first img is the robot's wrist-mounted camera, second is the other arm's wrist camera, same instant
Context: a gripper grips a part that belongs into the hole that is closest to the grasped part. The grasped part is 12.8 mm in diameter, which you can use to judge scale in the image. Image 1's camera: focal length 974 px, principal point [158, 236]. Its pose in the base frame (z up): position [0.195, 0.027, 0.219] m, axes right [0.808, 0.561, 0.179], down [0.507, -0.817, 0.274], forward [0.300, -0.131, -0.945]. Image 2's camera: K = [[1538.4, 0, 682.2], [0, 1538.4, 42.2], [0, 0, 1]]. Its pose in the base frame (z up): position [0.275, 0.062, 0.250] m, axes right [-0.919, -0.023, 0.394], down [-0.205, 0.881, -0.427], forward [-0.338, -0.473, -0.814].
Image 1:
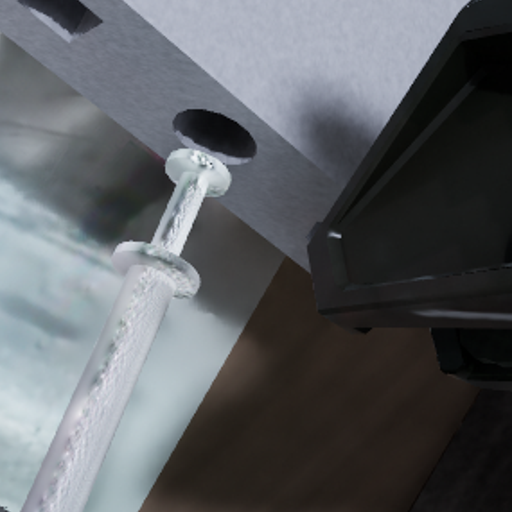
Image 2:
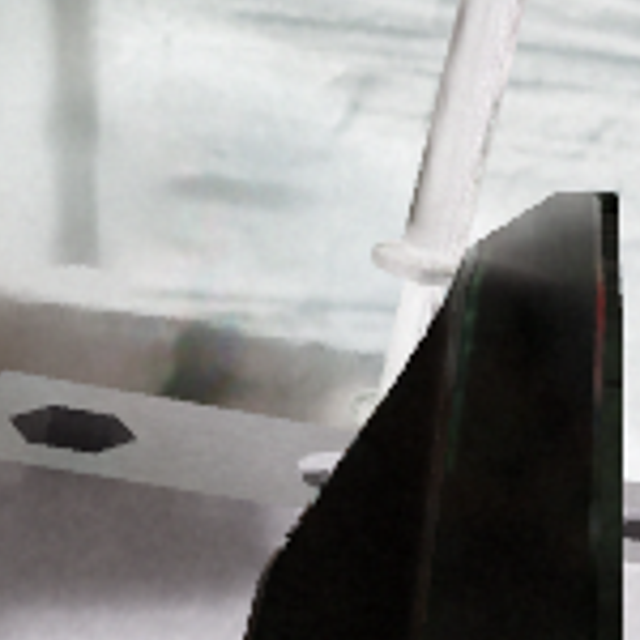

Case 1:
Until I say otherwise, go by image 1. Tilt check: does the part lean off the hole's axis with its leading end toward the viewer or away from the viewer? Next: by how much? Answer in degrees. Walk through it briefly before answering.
If it were straight, the part would be seen about 61° from end-on
It's seen about 60° from end-on
Its back end leans 61 - 60 = 1° toward the viewer, so its leading end points away from the viewer
Answer: away, 1°
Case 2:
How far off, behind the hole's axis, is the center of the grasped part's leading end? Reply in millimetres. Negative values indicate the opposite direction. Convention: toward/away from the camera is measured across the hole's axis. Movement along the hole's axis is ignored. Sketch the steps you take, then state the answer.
Image 1: leading end at [199, 169], hole at [214, 137]
Image 2: leading end at [392, 419], hole at [358, 477]
Let g be the gap along the axis, d the offset away from image 1's camera, and s the offset to the right in image 1
s ≈ -0.1 mm
In image 1 it looks 5.2 mm out along the axis: 0.86 g + 0.52 d = 5.2
In image 2 it looks 2.2 mm across the axis (right is positive): -0.53 d - 0.85 s = 2.2
Solving: g = 8.5 mm, d = -4.0 mm
Answer: -4.0
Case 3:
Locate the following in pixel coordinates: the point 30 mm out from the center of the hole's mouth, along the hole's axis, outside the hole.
[142, 302]
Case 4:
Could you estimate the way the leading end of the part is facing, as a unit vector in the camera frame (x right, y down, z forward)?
[0.36, -0.83, 0.43]
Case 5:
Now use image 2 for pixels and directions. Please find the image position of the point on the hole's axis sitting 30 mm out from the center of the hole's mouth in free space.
[418, 221]
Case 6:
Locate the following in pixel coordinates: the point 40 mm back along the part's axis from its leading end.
[476, 70]
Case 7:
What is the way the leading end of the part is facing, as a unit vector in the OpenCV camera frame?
[-0.24, 0.97, 0.07]
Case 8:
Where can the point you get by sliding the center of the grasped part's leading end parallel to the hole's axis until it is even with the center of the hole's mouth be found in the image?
[374, 491]
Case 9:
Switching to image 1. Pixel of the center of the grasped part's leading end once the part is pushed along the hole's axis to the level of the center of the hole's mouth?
[219, 125]
